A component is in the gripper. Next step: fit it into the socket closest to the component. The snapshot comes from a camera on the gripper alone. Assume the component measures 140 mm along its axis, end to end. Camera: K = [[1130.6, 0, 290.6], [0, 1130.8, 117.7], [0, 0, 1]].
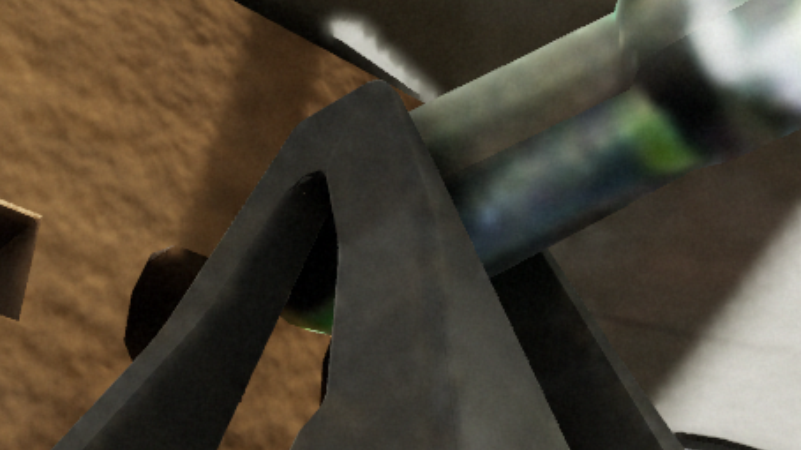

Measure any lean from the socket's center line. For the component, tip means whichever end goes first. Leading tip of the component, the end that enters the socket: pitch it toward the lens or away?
Away
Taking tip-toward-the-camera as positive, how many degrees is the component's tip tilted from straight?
9.9 degrees
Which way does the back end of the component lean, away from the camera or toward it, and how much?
Away from the camera, 9.9 degrees.
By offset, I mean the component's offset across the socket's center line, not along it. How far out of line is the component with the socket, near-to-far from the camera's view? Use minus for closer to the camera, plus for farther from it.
+2 mm
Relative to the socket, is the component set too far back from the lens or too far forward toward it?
Too far back from the lens, 2 mm.
